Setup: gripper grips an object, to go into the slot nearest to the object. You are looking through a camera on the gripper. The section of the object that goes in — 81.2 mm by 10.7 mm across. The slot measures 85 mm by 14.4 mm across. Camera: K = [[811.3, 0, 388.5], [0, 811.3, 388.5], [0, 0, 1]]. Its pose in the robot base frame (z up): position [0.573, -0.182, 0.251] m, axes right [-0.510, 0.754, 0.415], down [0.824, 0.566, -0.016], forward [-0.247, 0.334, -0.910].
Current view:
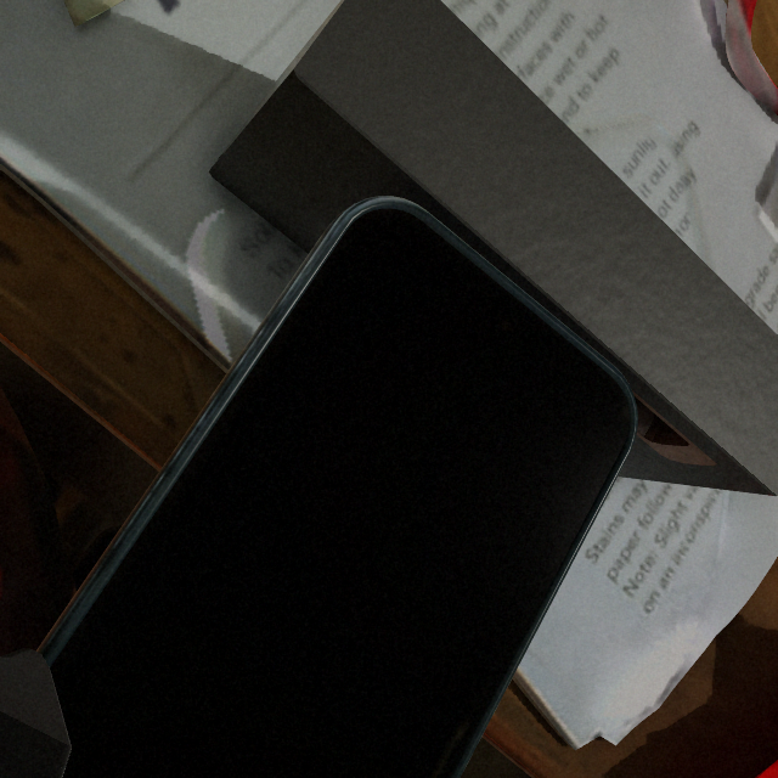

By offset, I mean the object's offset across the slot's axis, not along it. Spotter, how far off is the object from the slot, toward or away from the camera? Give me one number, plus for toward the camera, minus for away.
+23 mm
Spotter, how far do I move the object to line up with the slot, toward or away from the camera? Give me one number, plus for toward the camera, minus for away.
-23 mm
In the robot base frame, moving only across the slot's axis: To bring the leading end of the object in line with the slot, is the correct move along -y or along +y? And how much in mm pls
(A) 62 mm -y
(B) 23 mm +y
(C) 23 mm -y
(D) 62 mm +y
B
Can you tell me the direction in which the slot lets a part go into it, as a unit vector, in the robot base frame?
[-1.00, 0.00, 0.00]
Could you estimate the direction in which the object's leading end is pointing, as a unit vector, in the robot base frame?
[-1.00, 0.00, 0.00]
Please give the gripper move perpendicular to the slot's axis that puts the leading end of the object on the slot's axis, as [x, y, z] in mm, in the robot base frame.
[0.0, 23.0, -13.6]
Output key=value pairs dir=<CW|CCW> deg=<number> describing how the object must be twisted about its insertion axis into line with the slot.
dir=CW deg=3
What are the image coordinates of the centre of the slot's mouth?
(558, 348)
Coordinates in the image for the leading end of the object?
(515, 293)
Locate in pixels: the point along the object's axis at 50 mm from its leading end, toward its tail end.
(395, 495)
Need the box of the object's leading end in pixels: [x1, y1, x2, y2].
[396, 196, 626, 380]
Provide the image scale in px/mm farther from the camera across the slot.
1.7
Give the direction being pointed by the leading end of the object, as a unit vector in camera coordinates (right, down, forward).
[0.51, -0.82, 0.24]
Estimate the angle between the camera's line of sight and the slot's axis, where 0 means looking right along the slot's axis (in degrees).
67 degrees
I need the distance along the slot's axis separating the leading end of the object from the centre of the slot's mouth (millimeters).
3 mm
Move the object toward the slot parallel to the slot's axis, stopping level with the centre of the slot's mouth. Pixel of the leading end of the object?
(522, 281)
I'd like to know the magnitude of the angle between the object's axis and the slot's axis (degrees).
0 degrees
